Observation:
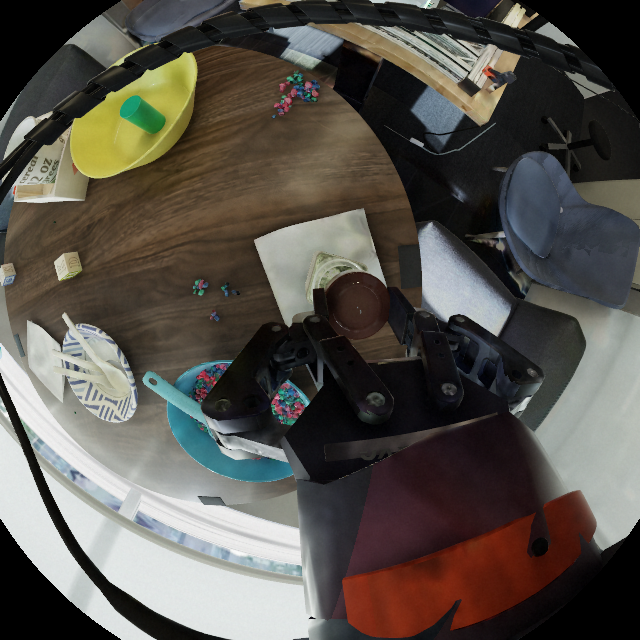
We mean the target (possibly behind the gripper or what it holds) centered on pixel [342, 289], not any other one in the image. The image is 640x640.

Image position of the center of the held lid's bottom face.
(354, 302)
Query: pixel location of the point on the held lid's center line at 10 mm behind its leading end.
(356, 306)
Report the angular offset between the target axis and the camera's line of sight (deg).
12°
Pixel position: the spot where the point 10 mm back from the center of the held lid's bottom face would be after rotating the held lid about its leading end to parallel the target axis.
(357, 305)
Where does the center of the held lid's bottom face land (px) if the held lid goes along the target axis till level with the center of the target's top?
(353, 300)
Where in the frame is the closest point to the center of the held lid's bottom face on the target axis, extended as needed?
(343, 290)
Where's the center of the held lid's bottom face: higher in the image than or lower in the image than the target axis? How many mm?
Lower, 8.2 mm
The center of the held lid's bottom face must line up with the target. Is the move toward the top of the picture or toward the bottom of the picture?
Up
